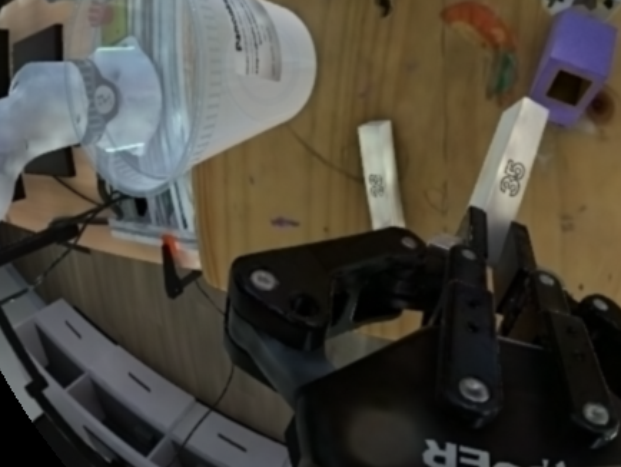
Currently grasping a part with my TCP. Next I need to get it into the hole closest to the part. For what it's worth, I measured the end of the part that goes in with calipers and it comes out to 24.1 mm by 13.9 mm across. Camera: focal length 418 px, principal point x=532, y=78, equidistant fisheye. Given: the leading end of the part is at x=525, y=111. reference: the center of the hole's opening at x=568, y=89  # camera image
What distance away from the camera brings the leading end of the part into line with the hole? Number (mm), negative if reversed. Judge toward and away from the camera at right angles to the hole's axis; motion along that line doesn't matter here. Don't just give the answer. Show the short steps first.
Leading end at x=525, y=111, hole at x=568, y=89
Gap along the axis ≈ 23.5 mm
Pushed straight in, it lands at x=538, y=71
Its miss has a component of 8.1 px towards the camera
Scale that way ≈ 1.08 px/mm
Offset = 8.1 / 1.08 = 7.5 mm
Answer: 7.5
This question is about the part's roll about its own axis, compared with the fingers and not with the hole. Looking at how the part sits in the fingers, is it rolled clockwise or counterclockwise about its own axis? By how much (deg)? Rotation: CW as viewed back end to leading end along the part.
8° clockwise
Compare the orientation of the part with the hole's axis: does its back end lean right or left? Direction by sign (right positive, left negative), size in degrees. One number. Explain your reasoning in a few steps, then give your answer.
Leading end at x=525, y=111
50 mm back along its center line: x=491, y=208
If it were straight, that would be at x=493, y=209
The difference has a component of 2.0 px left
At about 2.35 px/mm, that's 2.0 / 2.35 = 0.9 mm
Its back end leans asin(0.9 / 50) = 1° that way, so its leading end points right
Answer: -1
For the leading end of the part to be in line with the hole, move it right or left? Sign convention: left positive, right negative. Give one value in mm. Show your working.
Leading end at x=525, y=111, hole at x=568, y=89
Gap along the axis ≈ 23.5 mm
Pushed straight in, it lands at x=538, y=71
Its miss has a component of 33.4 px left
Scale that way ≈ 1.96 px/mm
Offset = 33.4 / 1.96 = 17.0 mm
Answer: -17.0
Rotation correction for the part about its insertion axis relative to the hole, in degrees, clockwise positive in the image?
-16
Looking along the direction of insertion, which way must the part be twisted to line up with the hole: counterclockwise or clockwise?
counterclockwise
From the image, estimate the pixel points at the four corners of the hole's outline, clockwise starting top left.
x=559, y=69, x=593, y=81, x=575, y=106, x=545, y=95
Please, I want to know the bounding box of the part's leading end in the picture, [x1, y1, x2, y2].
[502, 95, 550, 124]
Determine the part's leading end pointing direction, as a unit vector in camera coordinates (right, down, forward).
[0.28, -0.80, 0.53]
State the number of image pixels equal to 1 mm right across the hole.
1.9
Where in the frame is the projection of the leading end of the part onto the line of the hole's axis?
x=557, y=128
